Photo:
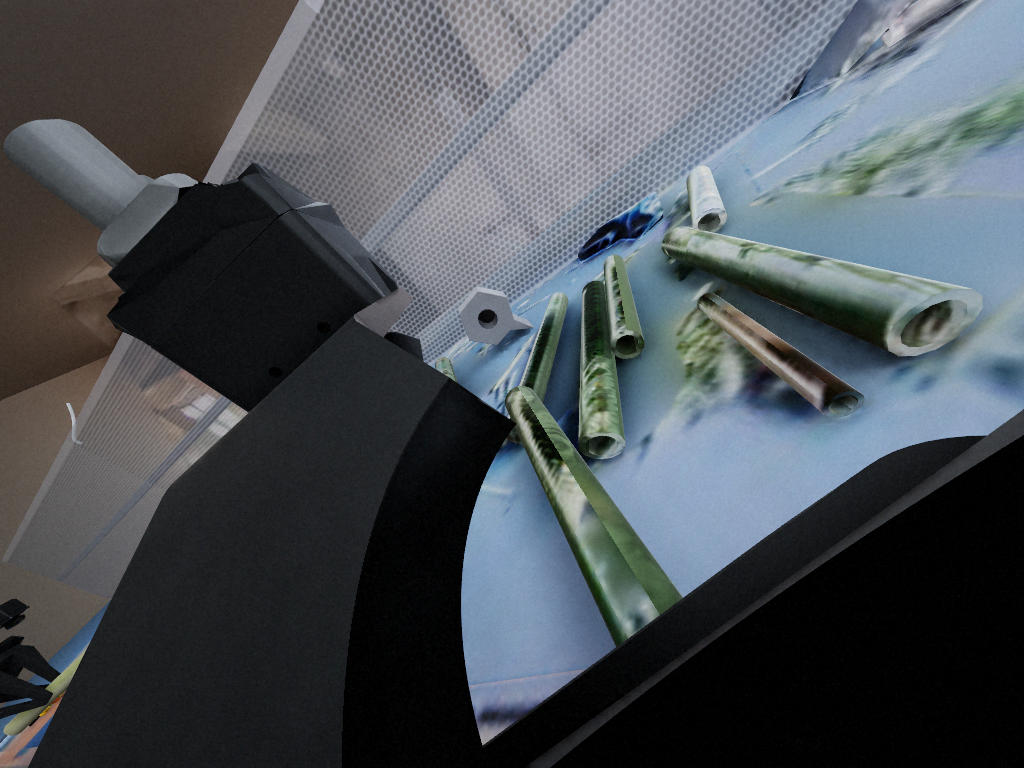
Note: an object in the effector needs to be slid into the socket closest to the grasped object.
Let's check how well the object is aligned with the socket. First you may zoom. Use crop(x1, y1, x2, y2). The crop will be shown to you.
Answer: crop(400, 240, 640, 480)
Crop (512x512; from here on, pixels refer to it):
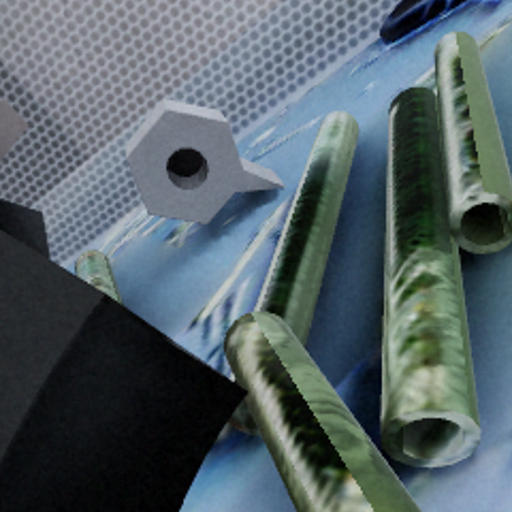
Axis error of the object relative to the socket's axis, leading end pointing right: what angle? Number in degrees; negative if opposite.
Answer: -5
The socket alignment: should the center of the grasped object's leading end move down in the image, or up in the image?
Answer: up
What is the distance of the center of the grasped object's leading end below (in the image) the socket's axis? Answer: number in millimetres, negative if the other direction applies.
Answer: 11.6
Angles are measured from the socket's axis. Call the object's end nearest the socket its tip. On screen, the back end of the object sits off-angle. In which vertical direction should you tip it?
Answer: Down
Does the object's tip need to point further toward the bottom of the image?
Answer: No
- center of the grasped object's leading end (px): (258, 343)
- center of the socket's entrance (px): (187, 169)
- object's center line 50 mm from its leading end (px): (302, 418)
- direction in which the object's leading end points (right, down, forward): [-0.22, -0.37, 0.90]
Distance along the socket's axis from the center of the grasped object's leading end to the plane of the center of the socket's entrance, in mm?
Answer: Can't tell exactly when looking along the axis: roughly 199 to 245 mm. A look from the side would help.
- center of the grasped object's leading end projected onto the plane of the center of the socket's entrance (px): (200, 186)
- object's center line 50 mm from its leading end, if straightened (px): (287, 424)
